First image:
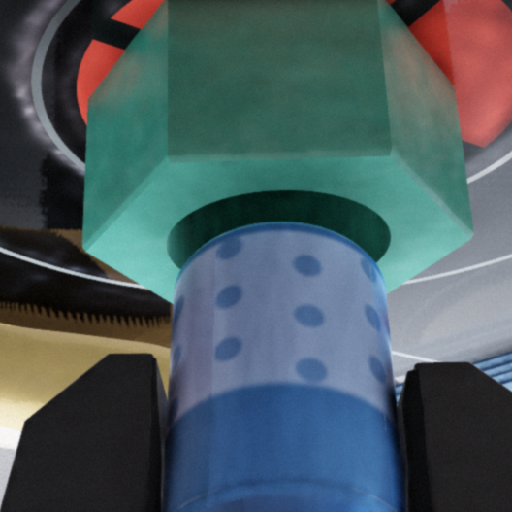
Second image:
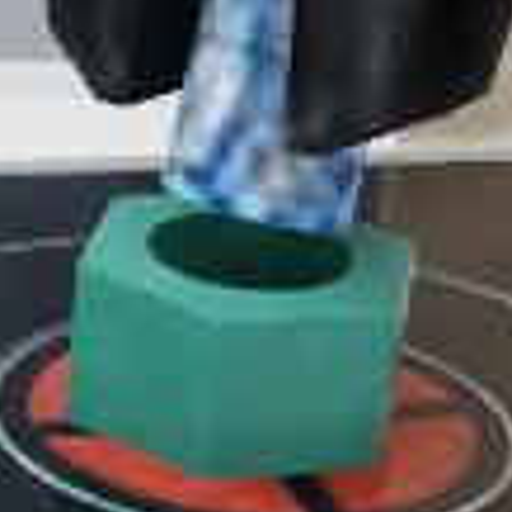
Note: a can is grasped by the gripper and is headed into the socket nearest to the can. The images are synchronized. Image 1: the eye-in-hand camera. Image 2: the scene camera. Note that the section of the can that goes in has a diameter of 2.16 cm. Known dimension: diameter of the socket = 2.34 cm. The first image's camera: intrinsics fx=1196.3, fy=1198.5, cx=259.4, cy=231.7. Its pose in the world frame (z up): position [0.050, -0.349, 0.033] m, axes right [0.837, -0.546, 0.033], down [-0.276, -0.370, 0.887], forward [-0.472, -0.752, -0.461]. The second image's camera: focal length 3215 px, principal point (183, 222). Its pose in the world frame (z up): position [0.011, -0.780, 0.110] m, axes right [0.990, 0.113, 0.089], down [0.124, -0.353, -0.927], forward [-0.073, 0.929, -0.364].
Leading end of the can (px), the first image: (279, 289)
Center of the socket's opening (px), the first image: (278, 245)
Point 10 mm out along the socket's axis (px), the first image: (282, 334)
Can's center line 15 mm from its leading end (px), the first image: (281, 411)
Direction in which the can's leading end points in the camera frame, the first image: [0.00, -0.73, 0.68]
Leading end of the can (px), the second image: (253, 208)
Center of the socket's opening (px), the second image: (250, 250)
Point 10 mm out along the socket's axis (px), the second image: (259, 166)
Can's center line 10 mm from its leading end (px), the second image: (274, 121)
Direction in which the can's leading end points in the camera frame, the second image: [-0.24, 0.96, 0.14]
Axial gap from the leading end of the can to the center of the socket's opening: 5.0 mm
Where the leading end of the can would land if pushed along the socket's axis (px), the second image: (248, 250)
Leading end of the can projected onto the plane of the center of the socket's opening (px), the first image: (277, 246)
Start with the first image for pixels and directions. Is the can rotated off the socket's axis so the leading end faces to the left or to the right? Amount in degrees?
Right, 1 deg
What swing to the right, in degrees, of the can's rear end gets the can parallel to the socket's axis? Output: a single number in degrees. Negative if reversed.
+1
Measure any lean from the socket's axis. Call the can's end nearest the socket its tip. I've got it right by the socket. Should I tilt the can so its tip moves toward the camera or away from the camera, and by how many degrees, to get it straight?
Tip toward the camera, 16°
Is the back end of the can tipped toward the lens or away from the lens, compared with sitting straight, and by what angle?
Toward the lens, 16°
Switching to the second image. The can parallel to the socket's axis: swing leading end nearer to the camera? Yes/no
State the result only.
No
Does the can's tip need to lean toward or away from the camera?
It needs to lean away from the camera.
